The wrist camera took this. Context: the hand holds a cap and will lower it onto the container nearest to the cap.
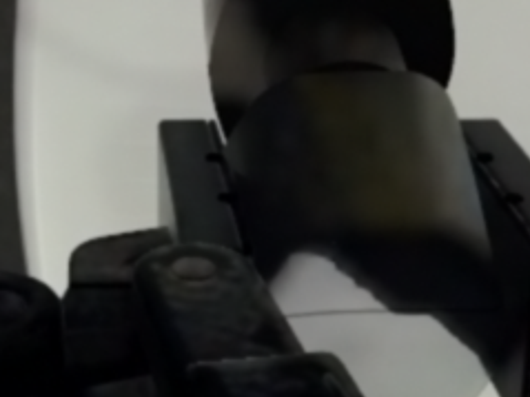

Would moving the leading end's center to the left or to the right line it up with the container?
Right
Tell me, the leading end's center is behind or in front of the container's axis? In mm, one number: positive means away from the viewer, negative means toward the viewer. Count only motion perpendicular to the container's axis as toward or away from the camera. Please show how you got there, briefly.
Leading end at [334, 201], container at [347, 121]
Gap along the axis ≈ 6.4 mm
Pushed straight on, it lands at [327, 167]
Its miss has a component of 41.6 px away from the viewer
Scale that way ≈ 6.3 px/mm
Offset = 41.6 / 6.3 = 6.6 mm
Final answer: 6.6
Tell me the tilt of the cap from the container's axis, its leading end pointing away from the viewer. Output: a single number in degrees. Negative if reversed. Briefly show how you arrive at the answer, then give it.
Leading end at [334, 201]
20 mm back along its center line: [364, 342]
If it were straight, that would be at [360, 320]
The difference has a component of 24.8 px away from the viewer
At about 6.49 px/mm, that's 24.8 / 6.49 = 3.8 mm
Its rear end leans asin(3.8 / 20) = 11° that way, so its leading end points toward the viewer
Final answer: -11
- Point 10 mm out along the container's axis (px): [360, 172]
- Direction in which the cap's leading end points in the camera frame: [-0.01, -0.68, 0.73]
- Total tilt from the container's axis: 11 deg
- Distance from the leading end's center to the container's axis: 7.6 mm
